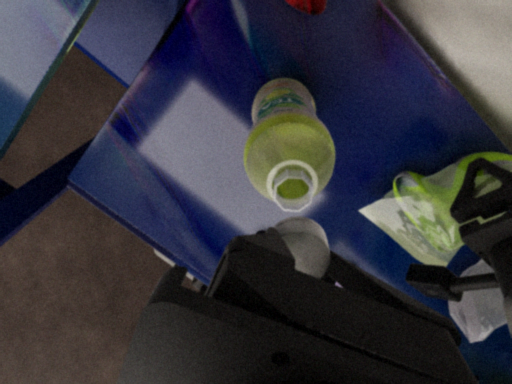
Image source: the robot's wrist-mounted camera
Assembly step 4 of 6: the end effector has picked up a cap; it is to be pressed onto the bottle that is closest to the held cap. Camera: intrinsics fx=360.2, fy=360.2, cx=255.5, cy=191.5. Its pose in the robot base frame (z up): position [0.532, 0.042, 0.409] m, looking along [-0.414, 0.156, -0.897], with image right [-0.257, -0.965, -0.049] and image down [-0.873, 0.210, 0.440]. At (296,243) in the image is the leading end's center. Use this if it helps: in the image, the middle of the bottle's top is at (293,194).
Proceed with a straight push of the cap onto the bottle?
Not yet. Tilt the cap's tail end 4 degrees farther from the camera, pivoting on its leading end. Move the cap 11.5 mm closer to the camera. Then slide it straight on.
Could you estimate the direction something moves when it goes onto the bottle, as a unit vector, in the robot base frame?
[0.00, 0.00, -1.00]
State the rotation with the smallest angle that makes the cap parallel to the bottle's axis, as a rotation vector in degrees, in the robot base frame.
[-1, -4, 0]
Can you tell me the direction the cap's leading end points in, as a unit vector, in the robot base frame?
[-0.07, 0.01, -1.00]
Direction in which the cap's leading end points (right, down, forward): [0.06, -0.37, 0.93]
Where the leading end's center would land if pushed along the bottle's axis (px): (294,211)
